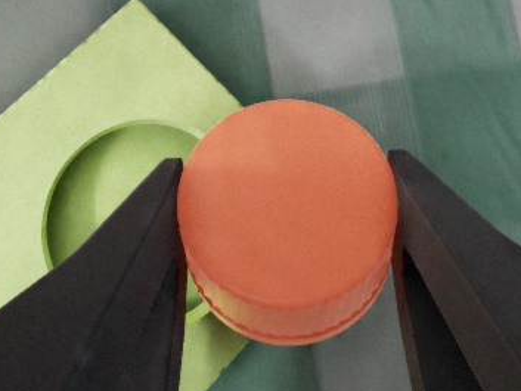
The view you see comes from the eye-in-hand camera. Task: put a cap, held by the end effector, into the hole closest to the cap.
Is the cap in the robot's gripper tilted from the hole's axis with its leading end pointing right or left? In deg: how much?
13° right
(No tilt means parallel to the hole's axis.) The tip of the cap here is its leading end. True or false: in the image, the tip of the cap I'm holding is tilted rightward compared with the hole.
True
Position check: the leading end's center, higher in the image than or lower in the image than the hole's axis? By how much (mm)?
1.7 mm lower
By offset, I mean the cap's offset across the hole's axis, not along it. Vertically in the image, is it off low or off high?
Low
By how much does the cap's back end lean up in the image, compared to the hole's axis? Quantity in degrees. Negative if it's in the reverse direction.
24
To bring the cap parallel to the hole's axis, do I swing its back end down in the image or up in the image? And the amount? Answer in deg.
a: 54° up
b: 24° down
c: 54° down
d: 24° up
b
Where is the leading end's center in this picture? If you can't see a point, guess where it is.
(288, 235)
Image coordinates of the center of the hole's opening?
(149, 223)
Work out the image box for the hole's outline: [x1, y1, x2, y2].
[41, 118, 251, 335]
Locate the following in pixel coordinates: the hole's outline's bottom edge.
(145, 336)
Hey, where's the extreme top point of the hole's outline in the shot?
(153, 118)
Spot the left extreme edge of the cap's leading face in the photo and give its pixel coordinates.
(185, 245)
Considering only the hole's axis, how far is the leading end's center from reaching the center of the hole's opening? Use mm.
Hard to tell when looking along the axis: about 0 to 11 mm. A look from the side would help.
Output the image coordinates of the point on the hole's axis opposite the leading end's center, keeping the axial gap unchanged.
(152, 225)
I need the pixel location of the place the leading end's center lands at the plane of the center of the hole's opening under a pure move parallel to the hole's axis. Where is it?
(276, 232)
